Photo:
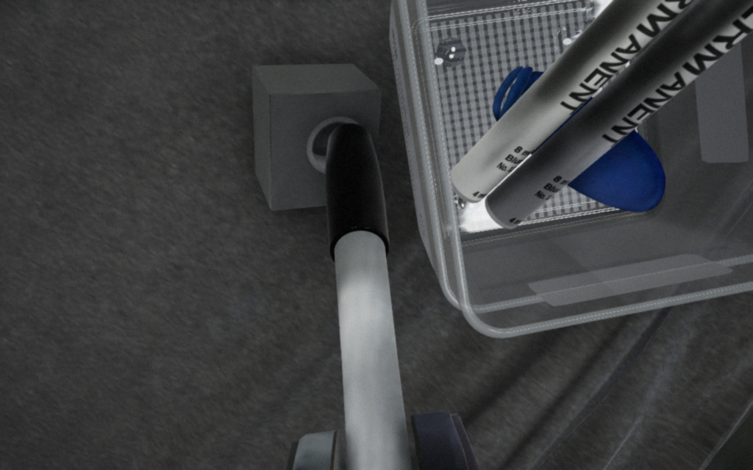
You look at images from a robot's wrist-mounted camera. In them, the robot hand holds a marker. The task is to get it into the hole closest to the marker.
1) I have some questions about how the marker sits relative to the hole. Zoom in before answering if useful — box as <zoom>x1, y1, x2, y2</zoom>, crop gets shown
<zoom>270, 20, 480, 230</zoom>
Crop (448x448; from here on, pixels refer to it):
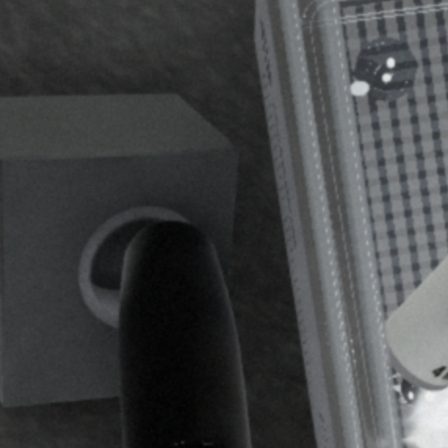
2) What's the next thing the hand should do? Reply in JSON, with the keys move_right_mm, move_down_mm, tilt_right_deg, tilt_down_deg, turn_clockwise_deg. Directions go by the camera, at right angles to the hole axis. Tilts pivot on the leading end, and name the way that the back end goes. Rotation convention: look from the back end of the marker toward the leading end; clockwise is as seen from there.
{"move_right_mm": -3.1, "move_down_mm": 2.8, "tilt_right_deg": 14, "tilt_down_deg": -7, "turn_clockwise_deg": 0}
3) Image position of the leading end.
[170, 257]
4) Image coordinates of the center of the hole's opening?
[143, 270]
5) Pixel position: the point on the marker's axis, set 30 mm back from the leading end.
[181, 378]
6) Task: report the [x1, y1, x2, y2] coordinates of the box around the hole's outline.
[89, 217, 195, 320]
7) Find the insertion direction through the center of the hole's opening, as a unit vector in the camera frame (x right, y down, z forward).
[-0.33, -0.49, 0.81]
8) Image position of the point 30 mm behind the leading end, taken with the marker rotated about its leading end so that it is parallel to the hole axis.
[241, 346]
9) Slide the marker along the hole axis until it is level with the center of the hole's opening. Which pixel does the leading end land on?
[163, 249]
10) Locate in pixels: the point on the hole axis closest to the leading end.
[149, 278]
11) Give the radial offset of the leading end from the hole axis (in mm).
4.2 mm
